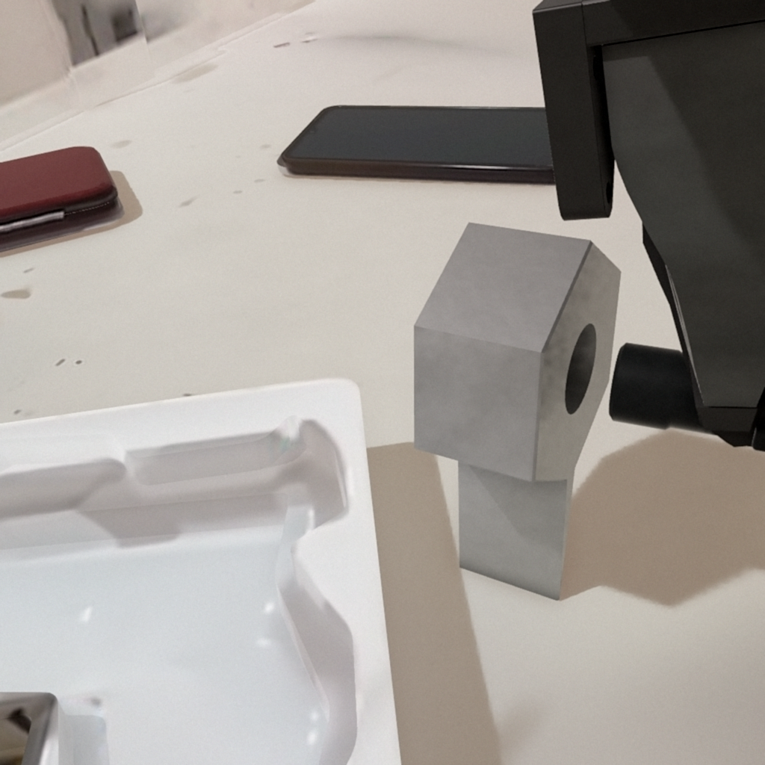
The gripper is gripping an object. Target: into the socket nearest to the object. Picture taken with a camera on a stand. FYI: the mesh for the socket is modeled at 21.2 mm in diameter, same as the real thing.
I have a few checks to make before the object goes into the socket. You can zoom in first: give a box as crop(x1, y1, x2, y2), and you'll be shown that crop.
crop(480, 270, 700, 490)
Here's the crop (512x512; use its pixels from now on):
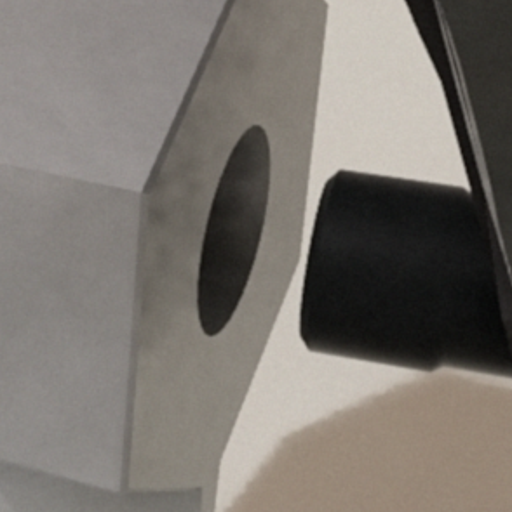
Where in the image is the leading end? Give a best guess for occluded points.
(314, 258)
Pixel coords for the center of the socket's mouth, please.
(234, 231)
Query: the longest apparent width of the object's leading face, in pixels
185 px
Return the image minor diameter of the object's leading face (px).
17 px
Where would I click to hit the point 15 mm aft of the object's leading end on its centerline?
(481, 285)
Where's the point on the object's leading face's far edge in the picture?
(322, 260)
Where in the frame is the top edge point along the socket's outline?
(259, 124)
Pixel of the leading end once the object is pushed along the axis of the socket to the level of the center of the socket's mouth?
(219, 238)
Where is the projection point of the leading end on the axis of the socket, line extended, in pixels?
(327, 251)
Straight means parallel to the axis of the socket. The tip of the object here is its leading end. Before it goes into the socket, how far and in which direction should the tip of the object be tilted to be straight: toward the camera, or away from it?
7° away from the camera
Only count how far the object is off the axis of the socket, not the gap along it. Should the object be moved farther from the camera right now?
Yes
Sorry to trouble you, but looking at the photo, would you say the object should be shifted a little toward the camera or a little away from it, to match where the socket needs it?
away
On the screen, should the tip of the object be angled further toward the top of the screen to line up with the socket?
Yes
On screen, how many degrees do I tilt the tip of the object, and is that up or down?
3°, up
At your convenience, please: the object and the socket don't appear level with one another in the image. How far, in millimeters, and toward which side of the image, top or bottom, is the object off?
Toward the bottom, 1.0 mm
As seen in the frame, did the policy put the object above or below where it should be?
Below
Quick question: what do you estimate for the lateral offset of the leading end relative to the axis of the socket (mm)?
5.0 mm
